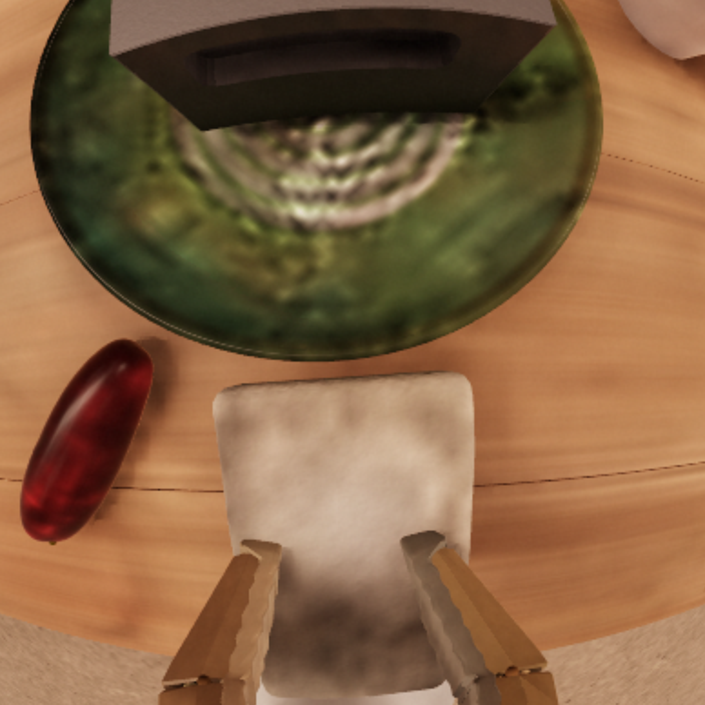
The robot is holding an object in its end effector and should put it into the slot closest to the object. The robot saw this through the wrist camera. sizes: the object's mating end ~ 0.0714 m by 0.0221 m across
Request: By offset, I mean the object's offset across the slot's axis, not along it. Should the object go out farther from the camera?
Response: No

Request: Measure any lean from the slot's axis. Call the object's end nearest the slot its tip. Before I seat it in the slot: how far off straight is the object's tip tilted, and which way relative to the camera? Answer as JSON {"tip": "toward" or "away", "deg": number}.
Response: {"tip": "away", "deg": 12}

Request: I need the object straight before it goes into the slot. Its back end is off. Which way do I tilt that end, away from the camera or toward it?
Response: Away from the camera.

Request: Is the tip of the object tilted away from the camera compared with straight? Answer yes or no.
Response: yes

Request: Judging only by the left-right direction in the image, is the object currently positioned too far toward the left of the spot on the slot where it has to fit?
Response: Yes

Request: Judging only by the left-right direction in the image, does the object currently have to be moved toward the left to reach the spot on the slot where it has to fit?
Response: No
